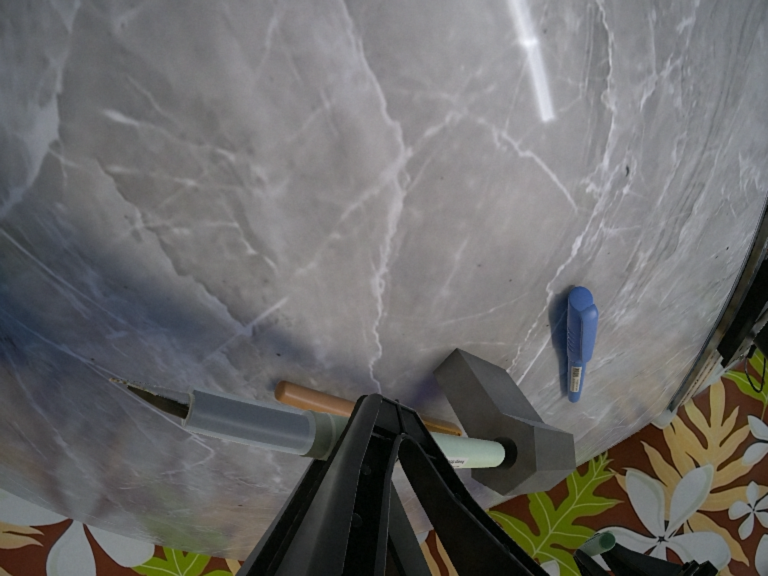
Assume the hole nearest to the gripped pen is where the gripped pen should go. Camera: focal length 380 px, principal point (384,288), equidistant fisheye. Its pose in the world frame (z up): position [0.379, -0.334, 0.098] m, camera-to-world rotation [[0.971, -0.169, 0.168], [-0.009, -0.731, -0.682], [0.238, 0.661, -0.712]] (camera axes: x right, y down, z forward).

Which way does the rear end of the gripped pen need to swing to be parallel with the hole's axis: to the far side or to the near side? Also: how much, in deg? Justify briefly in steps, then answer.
Leading end at (496,454)
50 mm back along its center line: (400,447)
If it were straight, that would be at (406,444)
The difference has a component of 6.4 px to the far side
At about 2.56 px/mm, that's 6.4 / 2.56 = 2.5 mm
Its rear end leans asin(2.5 / 50) = 3° that way, so its leading end points to the near side
Answer: 3° to the near side
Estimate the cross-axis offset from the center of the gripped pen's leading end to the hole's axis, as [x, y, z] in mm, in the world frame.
[-1.1, -1.1, -1.5]
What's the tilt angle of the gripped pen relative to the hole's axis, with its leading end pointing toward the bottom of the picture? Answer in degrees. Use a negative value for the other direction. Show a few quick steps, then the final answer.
Leading end at (496,454)
50 mm back along its center line: (400,447)
If it were straight, that would be at (406,444)
The difference has a component of 3.5 px toward the bottom of the picture
At about 3.45 px/mm, that's 3.5 / 3.45 = 1.0 mm
Its rear end leans asin(1.0 / 50) = 1° that way, so its leading end points toward the top of the picture
Answer: -1
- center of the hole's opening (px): (501,453)
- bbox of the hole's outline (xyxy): [486, 436, 517, 471]
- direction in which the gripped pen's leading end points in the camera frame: [0.75, 0.35, 0.56]
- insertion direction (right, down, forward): [0.72, 0.38, 0.59]
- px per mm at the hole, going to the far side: 2.2
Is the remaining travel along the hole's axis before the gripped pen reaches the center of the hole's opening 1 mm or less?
no
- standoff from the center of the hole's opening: 8.1 mm
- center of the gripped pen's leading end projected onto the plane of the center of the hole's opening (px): (506,455)
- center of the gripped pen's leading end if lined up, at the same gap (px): (491,453)
